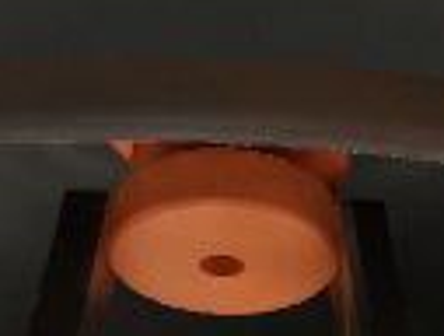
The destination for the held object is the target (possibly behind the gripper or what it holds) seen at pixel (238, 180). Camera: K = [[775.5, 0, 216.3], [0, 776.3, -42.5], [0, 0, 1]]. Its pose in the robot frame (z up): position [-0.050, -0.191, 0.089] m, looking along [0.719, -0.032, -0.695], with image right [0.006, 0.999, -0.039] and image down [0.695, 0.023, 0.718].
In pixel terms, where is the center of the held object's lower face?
[224, 207]
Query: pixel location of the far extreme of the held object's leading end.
[223, 260]
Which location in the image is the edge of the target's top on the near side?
[240, 121]
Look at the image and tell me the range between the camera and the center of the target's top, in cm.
13.6 cm
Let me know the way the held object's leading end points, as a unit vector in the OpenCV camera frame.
[0.04, -0.67, 0.74]
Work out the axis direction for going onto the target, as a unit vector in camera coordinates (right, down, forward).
[0.04, -0.72, 0.69]
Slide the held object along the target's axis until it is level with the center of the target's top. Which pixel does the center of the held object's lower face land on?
[224, 187]
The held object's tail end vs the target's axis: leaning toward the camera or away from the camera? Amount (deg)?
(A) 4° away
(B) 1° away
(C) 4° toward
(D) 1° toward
C
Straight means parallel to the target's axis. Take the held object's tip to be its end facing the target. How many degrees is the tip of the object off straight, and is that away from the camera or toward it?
4°, away from the camera
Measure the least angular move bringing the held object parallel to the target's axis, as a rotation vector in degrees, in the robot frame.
[0, 4, 0]
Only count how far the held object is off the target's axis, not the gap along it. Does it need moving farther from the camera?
No.
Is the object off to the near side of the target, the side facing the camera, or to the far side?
far
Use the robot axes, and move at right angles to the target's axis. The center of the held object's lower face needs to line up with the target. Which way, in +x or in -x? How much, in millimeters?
-x, 3 mm
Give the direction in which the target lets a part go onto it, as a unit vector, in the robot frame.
[0.00, 0.00, -1.00]
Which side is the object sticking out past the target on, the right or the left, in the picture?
left
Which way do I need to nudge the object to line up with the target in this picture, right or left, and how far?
Right, 2 mm
